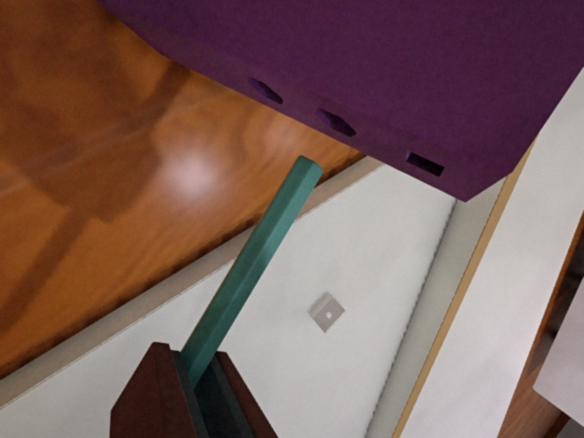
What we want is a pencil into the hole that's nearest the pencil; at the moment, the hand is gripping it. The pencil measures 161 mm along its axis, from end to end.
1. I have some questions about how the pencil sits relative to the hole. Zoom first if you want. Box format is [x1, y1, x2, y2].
[220, 80, 390, 250]
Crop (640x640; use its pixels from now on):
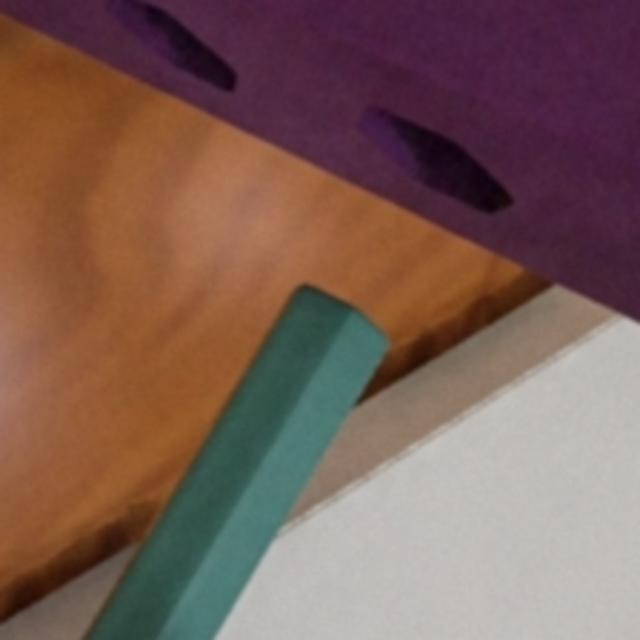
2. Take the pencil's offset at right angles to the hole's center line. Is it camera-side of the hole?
No.
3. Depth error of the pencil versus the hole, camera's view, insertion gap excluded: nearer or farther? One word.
farther
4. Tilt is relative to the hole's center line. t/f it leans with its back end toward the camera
true
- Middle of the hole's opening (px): (433, 162)
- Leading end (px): (342, 313)
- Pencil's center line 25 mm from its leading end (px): (165, 608)
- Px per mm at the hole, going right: 14.5
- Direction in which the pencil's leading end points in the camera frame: [0.51, -0.86, 0.03]
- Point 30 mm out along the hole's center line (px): (214, 533)
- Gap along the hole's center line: 11.7 mm
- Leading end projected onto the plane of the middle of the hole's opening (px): (426, 171)
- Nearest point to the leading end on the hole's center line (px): (345, 310)
